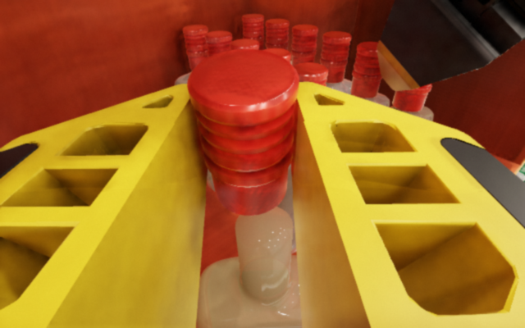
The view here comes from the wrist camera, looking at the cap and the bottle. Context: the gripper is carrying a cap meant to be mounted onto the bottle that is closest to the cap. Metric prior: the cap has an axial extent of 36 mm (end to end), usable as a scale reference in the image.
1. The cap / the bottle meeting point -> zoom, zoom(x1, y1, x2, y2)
zoom(100, 48, 380, 328)
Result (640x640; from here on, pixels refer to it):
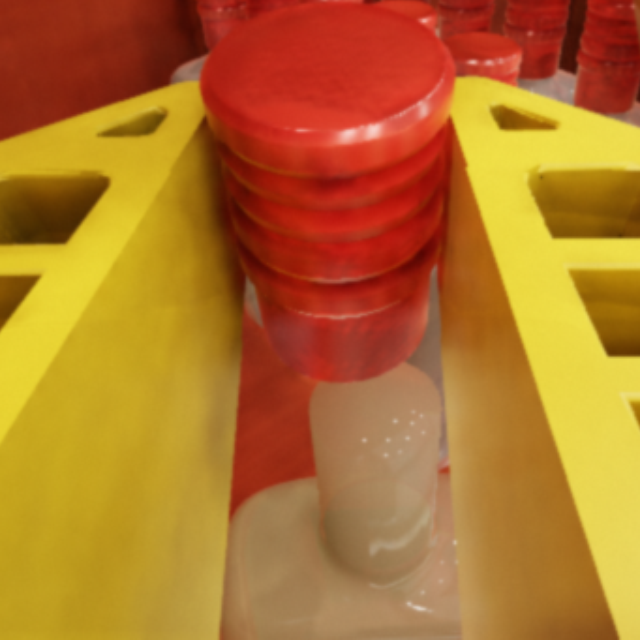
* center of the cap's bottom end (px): (345, 315)
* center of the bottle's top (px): (375, 405)
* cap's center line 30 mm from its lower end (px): (331, 120)
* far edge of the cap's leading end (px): (344, 255)
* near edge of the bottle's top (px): (378, 462)
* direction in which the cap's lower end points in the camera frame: [0.02, 0.67, 0.74]
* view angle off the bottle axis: 40°
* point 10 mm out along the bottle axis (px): (374, 354)
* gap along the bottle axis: 14.8 mm
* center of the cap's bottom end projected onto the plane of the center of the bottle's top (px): (350, 392)

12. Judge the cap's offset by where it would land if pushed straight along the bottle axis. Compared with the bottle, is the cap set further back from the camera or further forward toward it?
Further back

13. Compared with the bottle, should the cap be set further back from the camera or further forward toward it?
Further forward

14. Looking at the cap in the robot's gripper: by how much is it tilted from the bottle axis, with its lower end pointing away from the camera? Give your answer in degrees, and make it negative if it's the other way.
+10
